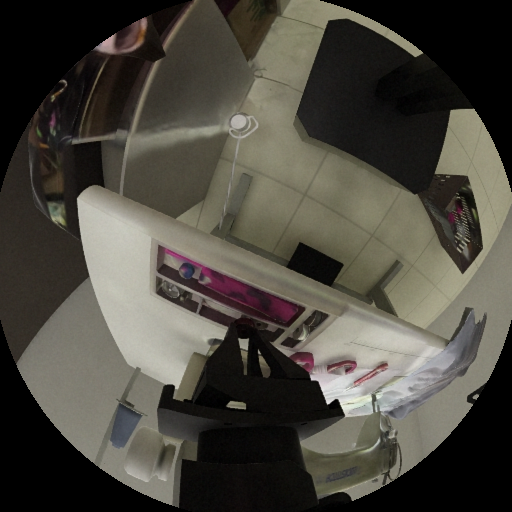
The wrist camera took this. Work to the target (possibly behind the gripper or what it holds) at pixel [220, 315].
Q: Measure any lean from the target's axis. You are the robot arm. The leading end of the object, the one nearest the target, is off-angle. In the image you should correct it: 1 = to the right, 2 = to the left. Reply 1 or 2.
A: 1
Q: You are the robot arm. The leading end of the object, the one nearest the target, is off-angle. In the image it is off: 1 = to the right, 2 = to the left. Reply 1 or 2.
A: 2
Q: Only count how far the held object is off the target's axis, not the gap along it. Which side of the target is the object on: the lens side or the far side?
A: the lens side
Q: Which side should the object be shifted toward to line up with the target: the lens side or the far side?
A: the far side
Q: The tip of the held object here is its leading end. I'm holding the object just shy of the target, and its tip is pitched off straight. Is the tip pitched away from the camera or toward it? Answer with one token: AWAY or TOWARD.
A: AWAY
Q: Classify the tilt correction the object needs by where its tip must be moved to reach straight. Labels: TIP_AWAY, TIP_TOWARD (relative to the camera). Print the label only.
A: TIP_TOWARD
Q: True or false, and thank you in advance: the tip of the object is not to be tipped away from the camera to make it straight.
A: True
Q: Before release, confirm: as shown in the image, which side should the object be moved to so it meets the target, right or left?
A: Left
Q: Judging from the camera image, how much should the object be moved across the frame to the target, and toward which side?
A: 25 mm toward the left
